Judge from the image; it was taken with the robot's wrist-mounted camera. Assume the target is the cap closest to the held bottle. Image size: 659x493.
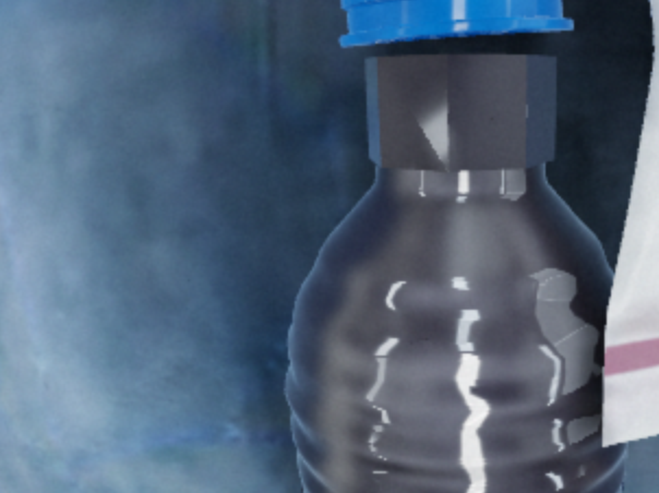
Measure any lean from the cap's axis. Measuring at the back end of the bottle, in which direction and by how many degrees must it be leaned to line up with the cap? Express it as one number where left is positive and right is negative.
-4°

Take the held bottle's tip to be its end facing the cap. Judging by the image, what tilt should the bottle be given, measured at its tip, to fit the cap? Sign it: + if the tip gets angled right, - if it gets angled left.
-4°

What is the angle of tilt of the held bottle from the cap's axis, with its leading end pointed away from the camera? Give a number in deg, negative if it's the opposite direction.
+1

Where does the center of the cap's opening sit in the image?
(456, 35)

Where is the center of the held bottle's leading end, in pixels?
(459, 54)

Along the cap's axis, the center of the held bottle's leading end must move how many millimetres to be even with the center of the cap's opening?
3 mm

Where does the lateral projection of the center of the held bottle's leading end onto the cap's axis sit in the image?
(458, 54)

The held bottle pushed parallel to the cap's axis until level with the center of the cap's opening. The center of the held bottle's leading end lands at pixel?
(457, 34)

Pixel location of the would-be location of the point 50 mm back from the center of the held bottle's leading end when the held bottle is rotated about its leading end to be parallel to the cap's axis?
(483, 374)
